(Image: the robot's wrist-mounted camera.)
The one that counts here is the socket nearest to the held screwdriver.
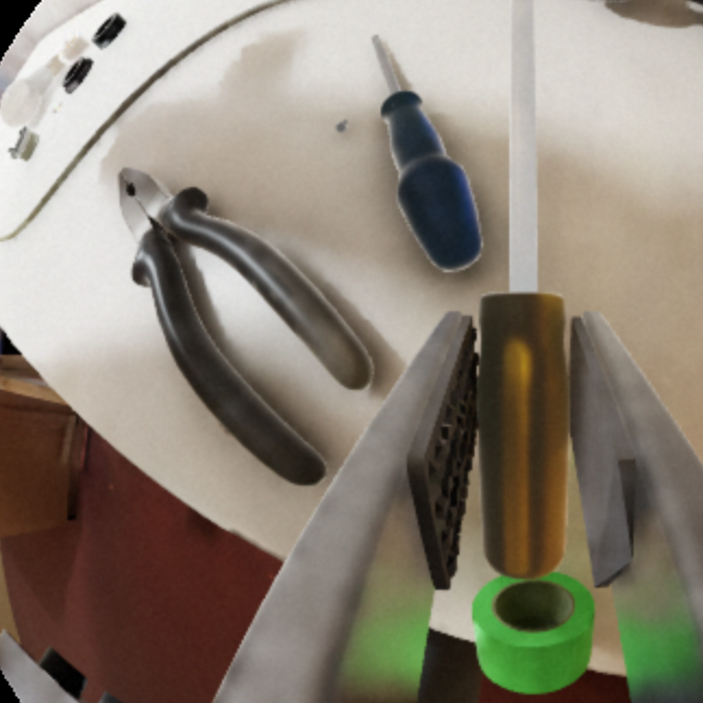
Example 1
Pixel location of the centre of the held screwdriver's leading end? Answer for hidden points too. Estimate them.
(524, 564)
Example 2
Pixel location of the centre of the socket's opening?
(533, 604)
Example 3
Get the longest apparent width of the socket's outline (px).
77
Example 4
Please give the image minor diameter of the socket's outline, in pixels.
48
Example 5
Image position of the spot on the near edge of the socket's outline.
(534, 630)
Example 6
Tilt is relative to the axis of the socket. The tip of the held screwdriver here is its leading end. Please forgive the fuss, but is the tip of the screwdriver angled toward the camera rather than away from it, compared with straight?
Yes
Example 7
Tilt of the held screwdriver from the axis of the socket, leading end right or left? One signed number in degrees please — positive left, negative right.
1
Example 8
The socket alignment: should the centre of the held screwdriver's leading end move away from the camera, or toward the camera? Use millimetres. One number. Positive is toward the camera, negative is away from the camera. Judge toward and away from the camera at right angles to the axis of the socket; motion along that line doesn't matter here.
-3.0
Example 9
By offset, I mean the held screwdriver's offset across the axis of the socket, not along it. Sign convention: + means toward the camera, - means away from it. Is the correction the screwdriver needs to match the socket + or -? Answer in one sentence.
The correction is -.
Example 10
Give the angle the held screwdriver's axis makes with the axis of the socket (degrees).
2
